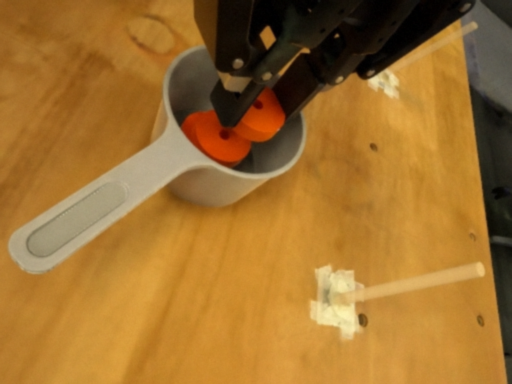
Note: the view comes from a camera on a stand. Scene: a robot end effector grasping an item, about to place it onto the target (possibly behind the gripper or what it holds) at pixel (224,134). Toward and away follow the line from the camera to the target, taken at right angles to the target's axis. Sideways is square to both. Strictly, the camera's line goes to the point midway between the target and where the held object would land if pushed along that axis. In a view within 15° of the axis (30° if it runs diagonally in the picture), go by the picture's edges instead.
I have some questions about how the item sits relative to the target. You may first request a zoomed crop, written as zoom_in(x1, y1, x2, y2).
zoom_in(180, 70, 300, 190)
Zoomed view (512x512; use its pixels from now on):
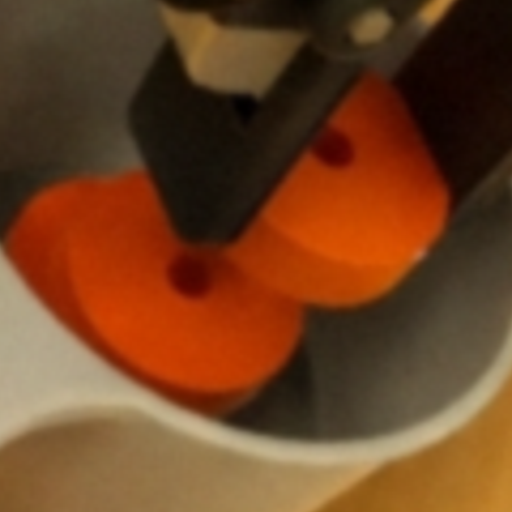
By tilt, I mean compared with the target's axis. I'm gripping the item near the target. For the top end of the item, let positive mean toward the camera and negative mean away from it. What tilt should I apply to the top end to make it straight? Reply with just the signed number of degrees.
4
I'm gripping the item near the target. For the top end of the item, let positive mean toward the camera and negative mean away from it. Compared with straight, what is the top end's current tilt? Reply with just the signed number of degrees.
-4
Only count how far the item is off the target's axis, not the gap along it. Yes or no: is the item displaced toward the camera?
No
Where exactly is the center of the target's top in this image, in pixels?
(190, 276)
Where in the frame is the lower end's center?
(294, 192)
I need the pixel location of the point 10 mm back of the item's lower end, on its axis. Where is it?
(330, 145)
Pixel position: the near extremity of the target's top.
(126, 359)
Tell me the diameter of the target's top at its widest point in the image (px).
259 px
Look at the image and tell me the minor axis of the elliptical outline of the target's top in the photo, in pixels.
198 px
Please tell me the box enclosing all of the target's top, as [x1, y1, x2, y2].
[68, 168, 304, 388]
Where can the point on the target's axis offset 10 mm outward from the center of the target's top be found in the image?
(218, 239)
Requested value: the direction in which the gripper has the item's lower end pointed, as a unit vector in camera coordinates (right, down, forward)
[-0.47, 0.44, 0.76]
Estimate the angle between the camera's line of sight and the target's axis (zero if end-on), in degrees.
39°
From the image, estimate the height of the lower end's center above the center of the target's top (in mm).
22.0 mm
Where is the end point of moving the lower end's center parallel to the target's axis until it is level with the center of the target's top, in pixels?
(229, 276)
